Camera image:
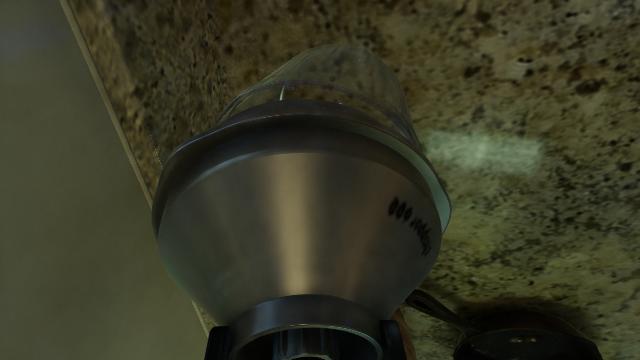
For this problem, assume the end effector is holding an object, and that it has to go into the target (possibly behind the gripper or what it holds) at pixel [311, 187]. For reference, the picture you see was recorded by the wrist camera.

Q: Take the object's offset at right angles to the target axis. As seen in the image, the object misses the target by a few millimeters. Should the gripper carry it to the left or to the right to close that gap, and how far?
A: To the right, 3 mm
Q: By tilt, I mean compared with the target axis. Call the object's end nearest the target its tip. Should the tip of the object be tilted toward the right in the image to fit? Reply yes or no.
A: yes
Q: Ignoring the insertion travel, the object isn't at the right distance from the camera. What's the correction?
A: Move it farther from the camera.
